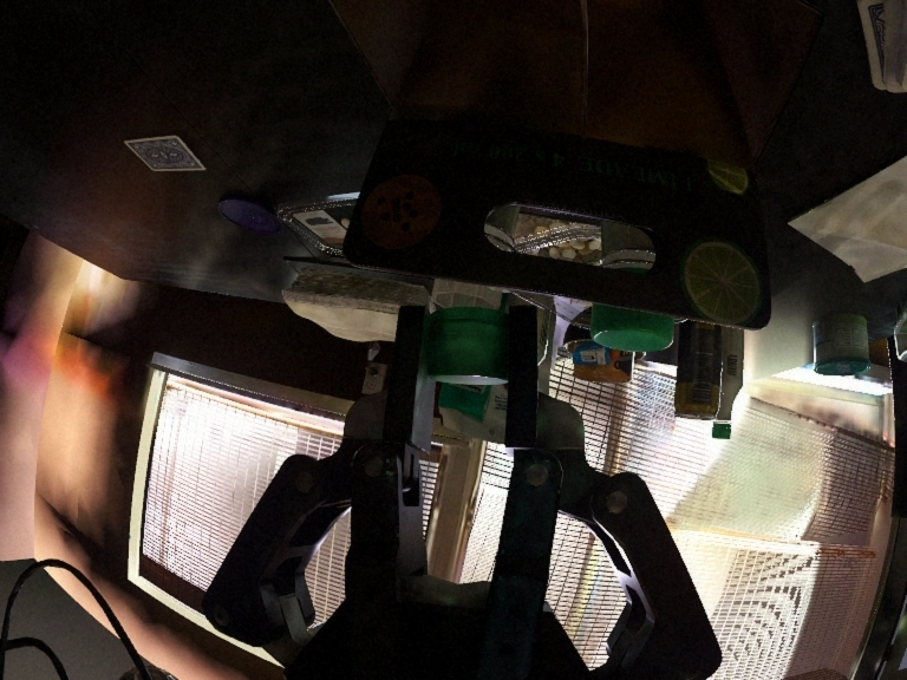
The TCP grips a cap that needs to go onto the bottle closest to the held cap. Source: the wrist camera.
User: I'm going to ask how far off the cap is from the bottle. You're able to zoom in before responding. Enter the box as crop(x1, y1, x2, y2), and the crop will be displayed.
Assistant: crop(410, 250, 570, 410)
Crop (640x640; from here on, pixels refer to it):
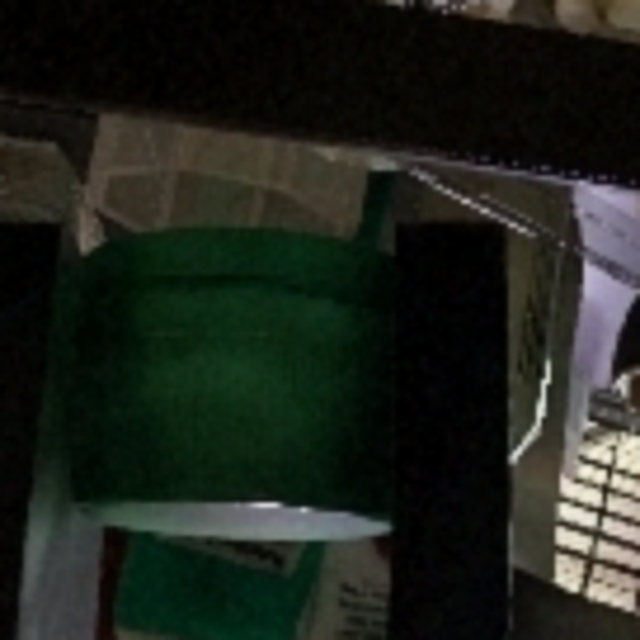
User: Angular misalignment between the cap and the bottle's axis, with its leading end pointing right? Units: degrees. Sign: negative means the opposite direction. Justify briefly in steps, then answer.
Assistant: Leading end at (248, 274)
10 mm back along its center line: (242, 409)
If it were straight, that would be at (223, 406)
The difference has a component of 18.8 px right
At about 13.88 px/mm, that's 18.8 / 13.88 = 1.4 mm
Its rear end leans asin(1.4 / 10) = 8° that way, so its leading end points left
So: -8
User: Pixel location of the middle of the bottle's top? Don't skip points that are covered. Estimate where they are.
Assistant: (217, 215)
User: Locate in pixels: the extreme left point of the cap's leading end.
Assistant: (78, 264)
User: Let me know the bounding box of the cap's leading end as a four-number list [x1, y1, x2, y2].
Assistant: [78, 224, 419, 315]
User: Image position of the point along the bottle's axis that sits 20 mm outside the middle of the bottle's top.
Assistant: (166, 484)
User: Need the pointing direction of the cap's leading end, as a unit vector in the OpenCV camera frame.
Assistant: [0.05, -0.98, 0.21]
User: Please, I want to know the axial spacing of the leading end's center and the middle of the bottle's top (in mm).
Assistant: 3.5 mm
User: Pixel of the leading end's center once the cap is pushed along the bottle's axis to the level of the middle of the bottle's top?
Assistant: (256, 229)
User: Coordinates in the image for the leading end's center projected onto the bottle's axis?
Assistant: (209, 260)
